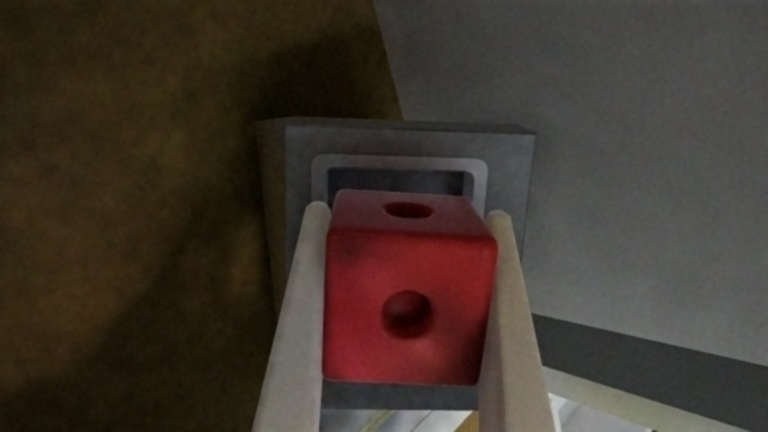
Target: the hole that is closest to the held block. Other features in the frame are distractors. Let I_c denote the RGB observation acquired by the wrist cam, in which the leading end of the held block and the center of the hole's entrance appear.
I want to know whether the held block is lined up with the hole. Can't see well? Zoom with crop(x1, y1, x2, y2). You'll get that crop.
crop(280, 130, 570, 420)
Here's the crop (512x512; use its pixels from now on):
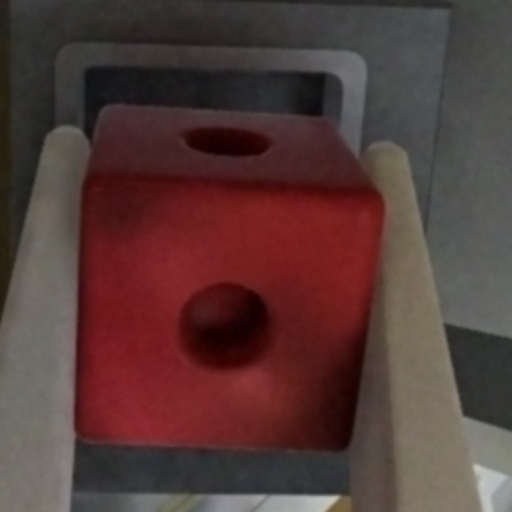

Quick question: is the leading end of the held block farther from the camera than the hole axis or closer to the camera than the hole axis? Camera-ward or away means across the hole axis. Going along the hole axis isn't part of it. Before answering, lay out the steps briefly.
Leading end at (208, 217), hole at (206, 195)
Gap along the axis ≈ 1.0 mm
Pushed straight in, it lands at (208, 214)
Its miss has a component of 19.7 px farther from the camera
Scale that way ≈ 6.24 px/mm
Offset = 19.7 / 6.24 = 3.2 mm
So: farther

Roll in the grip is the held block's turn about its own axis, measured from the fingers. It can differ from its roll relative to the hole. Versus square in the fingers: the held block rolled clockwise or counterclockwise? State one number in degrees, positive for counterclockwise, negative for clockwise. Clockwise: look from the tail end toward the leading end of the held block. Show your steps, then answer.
Across its leading end, its midline runs from (95, 211) to (320, 223)
Square in the fingers, that would run from (95, 212) to (320, 222)
So it's rolled about 1° clockwise
So: -1

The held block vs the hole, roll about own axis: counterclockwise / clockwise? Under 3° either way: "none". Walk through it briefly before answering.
Across its leading end, its midline runs from (95, 211) to (320, 223)
Matched to the hole, that would run from (95, 214) to (321, 220)
So it's rolled about 2° clockwise
So: none

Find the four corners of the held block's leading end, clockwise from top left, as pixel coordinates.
(100, 100), (334, 115), (308, 324), (91, 313)

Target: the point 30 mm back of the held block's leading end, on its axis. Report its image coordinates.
(222, 310)

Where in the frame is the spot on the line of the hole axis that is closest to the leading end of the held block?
(206, 197)

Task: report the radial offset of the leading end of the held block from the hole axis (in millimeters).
3.2 mm
